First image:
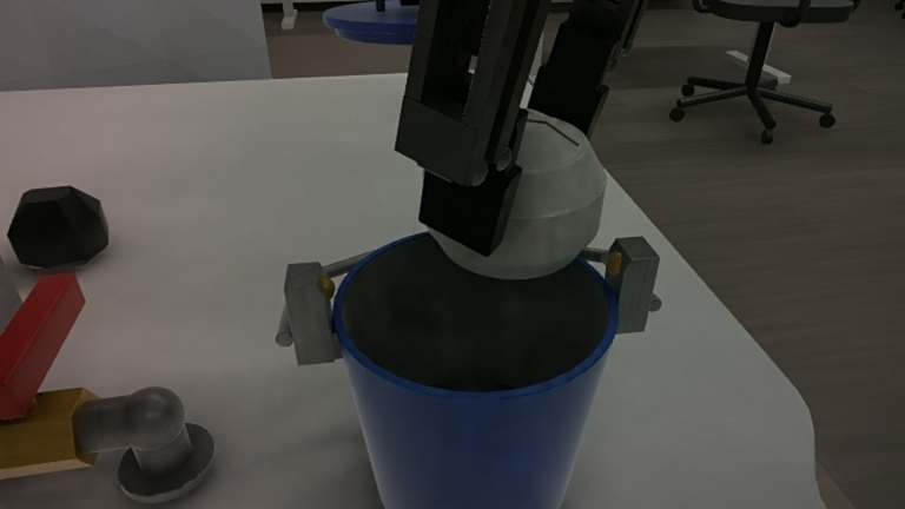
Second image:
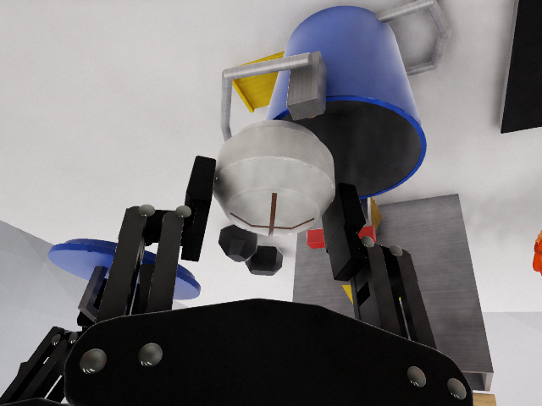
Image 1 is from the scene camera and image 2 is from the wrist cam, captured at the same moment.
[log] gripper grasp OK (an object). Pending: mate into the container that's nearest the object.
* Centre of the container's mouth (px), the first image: (474,296)
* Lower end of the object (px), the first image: (509,239)
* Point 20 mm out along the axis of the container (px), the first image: (476,221)
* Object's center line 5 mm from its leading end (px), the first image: (510,223)
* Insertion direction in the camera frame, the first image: [0.00, 0.84, 0.54]
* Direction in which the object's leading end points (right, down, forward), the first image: [0.00, 0.81, 0.58]
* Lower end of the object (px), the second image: (275,151)
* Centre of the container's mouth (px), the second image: (338,158)
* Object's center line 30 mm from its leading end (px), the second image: (272,217)
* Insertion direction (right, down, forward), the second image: [0.10, -0.86, 0.51]
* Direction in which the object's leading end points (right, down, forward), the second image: [0.05, -0.85, 0.52]
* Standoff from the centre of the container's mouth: 1.4 mm
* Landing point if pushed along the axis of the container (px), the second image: (276,148)
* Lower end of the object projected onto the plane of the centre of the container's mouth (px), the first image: (509,243)
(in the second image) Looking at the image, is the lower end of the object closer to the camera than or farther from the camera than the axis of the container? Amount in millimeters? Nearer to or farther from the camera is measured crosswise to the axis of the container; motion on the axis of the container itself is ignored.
Closer, 4.3 mm
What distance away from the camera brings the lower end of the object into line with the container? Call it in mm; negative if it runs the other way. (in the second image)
4.3
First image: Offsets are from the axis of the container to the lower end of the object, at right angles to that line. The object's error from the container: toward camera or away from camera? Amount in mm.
Away from camera, 24.2 mm.
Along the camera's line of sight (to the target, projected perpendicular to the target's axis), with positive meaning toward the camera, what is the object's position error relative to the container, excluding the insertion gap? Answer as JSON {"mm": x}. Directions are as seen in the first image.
{"mm": -24.2}
